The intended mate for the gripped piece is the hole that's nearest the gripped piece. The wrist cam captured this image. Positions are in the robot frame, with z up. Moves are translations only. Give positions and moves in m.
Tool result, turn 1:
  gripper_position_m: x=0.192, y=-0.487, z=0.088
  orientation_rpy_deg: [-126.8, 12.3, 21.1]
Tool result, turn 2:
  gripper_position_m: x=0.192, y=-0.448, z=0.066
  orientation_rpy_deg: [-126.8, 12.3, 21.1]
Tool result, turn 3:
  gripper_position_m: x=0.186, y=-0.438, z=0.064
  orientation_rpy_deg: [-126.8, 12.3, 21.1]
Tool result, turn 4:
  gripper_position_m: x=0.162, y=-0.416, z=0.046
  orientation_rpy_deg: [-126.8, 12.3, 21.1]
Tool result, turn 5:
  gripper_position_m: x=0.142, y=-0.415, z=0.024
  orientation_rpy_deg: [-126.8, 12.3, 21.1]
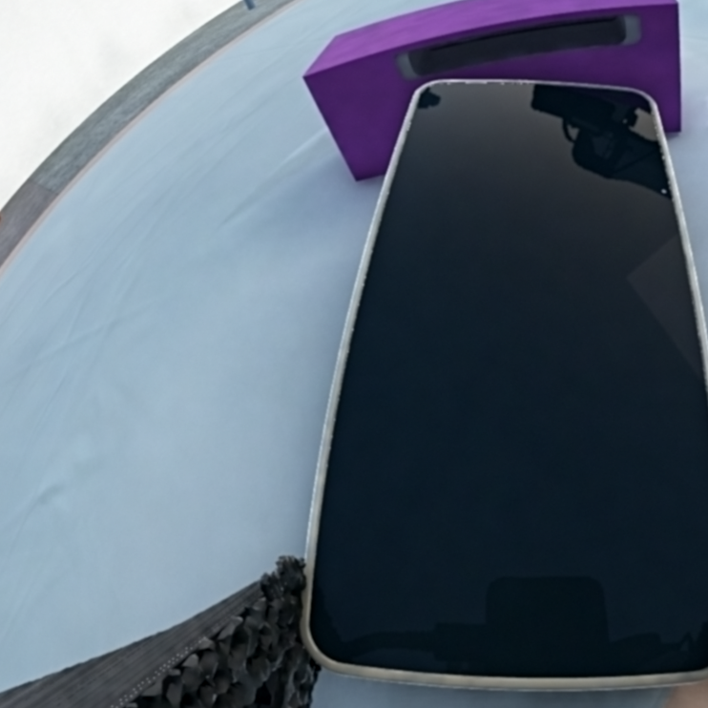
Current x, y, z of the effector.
x=0.142, y=-0.415, z=0.024
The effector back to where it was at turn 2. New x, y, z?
x=0.192, y=-0.448, z=0.066
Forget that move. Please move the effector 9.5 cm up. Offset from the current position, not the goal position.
x=0.000, y=0.000, z=0.095
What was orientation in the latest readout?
[-126.8, 12.3, 21.1]
